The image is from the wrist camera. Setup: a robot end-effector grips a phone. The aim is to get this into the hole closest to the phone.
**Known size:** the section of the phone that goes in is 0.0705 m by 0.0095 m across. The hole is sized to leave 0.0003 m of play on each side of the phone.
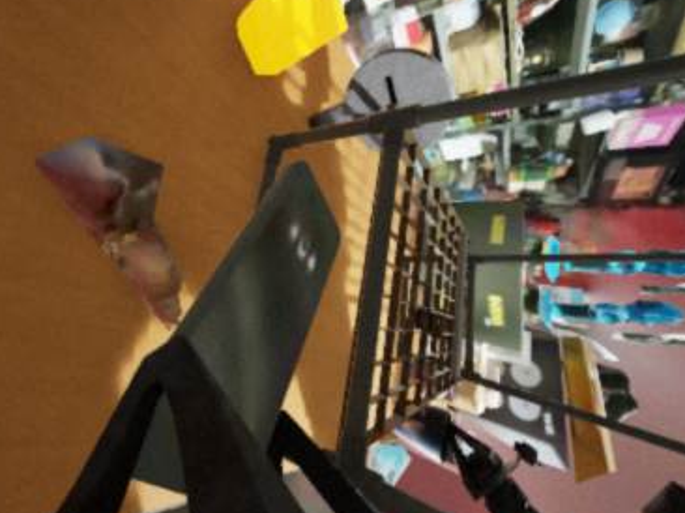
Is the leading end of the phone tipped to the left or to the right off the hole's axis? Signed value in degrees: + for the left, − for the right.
8
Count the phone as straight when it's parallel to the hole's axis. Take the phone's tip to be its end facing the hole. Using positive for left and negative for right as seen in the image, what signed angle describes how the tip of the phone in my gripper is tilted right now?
8°
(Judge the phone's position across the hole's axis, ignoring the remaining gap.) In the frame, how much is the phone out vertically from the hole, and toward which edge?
18.7 mm, toward the top edge
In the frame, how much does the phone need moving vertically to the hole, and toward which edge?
18.7 mm, toward the bottom edge
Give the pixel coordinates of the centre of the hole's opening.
[394, 110]
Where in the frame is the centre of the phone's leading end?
[319, 199]
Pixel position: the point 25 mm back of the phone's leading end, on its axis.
[306, 226]
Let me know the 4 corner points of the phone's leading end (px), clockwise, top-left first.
[294, 161], [307, 159], [341, 231], [330, 231]
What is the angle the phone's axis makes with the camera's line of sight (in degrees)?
46
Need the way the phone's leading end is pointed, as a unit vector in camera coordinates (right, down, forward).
[0.35, -0.68, 0.65]
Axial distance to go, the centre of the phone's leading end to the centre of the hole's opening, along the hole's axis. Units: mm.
Can't tell exactly from this far: about 164 to 200 mm. A closer look would help.
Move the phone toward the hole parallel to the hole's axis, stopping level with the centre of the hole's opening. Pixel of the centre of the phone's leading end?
[396, 92]
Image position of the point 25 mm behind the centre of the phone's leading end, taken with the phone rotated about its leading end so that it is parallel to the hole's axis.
[301, 224]
